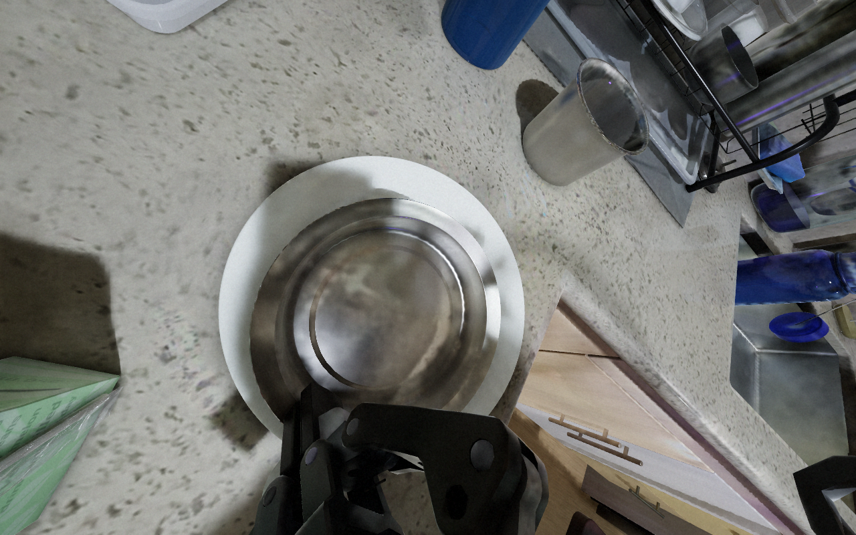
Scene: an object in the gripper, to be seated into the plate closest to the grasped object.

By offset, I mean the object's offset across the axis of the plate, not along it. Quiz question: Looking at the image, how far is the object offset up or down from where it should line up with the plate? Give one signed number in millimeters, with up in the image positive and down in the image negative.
-12 mm
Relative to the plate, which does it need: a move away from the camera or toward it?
away
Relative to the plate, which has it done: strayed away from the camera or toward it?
toward
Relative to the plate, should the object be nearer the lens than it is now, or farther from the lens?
Farther
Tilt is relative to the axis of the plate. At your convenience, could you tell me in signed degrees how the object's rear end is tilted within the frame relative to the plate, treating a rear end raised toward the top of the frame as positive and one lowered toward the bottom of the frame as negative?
-12°
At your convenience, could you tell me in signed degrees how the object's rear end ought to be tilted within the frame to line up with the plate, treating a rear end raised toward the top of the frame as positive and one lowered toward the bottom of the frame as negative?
+12°
